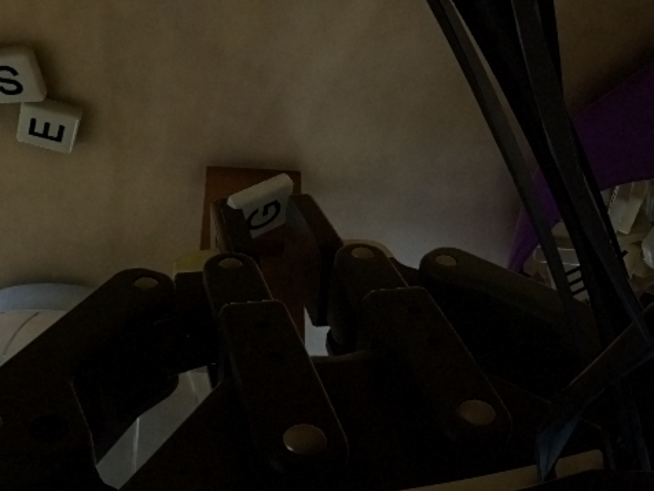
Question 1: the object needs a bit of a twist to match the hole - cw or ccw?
cw
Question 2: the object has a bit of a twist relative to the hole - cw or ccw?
ccw
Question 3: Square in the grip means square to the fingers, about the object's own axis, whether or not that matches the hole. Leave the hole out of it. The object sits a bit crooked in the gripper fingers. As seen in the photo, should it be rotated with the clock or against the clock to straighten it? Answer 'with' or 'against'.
with
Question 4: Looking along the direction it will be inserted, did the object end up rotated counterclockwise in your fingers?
Yes
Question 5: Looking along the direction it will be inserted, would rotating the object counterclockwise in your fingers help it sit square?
No
